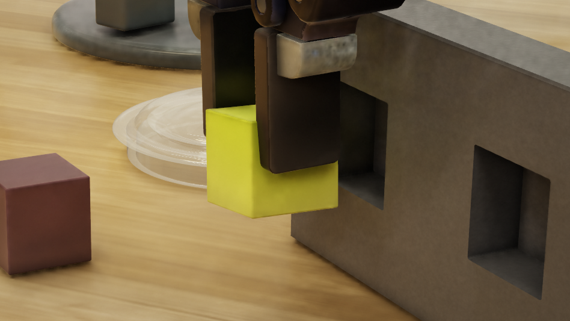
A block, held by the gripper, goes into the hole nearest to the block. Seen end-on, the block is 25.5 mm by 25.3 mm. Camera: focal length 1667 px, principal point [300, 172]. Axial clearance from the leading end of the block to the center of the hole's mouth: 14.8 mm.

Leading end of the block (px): [314, 153]
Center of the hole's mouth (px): [356, 142]
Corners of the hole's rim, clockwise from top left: [329, 75], [388, 103], [383, 211], [326, 178]
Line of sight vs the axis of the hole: 59 degrees
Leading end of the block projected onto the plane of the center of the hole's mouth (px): [360, 146]
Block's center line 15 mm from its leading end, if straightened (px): [265, 160]
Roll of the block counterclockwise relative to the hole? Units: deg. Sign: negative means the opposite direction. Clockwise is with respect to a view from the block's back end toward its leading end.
7
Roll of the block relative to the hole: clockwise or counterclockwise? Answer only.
Counterclockwise
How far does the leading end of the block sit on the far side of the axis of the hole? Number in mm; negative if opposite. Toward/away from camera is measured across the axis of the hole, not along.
-1.9
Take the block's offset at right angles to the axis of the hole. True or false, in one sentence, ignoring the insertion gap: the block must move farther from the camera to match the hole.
True, it must move farther from the camera.
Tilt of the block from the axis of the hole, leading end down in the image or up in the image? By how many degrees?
2 degrees down
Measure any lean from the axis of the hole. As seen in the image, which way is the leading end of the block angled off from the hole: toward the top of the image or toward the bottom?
bottom
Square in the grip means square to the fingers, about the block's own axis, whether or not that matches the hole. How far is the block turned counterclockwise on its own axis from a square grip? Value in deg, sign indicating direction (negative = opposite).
6
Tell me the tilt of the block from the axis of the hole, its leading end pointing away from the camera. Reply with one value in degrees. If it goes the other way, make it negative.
1
